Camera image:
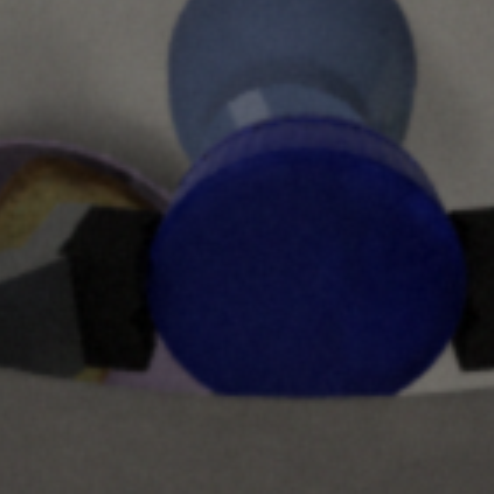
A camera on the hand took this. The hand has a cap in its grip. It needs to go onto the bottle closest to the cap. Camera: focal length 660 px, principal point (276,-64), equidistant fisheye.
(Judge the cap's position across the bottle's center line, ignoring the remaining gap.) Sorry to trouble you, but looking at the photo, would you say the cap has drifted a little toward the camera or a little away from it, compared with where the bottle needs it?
toward
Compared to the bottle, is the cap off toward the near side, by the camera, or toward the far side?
Toward the near side, 1.9 mm.
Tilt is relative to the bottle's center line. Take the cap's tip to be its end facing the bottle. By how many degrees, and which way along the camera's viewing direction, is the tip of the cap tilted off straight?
8° away from the camera
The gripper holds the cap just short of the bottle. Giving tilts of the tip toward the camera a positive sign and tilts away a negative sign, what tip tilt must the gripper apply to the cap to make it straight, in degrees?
+8°
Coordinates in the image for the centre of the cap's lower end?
(305,244)
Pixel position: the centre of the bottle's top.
(290,168)
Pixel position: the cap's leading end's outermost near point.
(304,111)
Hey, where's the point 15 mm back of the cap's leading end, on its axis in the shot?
(305,290)
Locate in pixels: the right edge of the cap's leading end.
(443,238)
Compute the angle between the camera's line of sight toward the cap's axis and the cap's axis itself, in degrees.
23 deg
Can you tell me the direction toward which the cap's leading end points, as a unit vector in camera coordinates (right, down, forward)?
[0.04, 0.06, 1.00]
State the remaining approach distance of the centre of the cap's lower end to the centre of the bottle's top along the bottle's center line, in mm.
32.0 mm
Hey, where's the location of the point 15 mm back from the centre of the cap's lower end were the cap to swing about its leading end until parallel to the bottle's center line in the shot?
(306,303)
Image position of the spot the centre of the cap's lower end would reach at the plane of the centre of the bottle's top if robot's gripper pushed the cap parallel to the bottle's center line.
(302,159)
